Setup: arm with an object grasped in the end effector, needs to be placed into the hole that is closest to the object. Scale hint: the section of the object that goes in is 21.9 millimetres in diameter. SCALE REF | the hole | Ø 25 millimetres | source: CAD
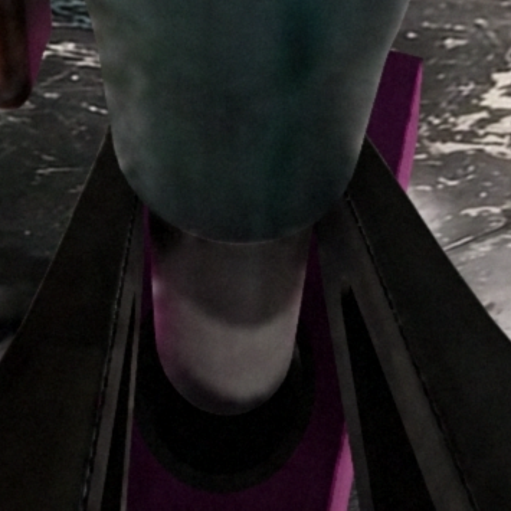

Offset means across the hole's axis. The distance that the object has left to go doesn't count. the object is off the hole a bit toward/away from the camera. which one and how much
away, 3.4 mm

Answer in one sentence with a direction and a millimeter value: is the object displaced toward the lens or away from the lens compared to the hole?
It is displaced 3.4 mm away from the lens.

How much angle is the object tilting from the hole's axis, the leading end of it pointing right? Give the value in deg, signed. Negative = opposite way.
-6

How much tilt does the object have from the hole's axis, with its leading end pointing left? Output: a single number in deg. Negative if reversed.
6

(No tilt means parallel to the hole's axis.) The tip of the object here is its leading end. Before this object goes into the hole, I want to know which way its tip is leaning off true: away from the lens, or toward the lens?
Away from the lens

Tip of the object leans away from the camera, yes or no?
Yes

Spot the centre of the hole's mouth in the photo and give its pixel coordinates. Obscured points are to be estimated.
(220, 366)

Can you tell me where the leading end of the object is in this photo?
(224, 328)

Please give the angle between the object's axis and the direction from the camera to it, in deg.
23

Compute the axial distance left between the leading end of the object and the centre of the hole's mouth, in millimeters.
3.5

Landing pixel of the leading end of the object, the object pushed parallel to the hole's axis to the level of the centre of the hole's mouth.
(226, 339)

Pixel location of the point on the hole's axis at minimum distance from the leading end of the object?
(218, 355)
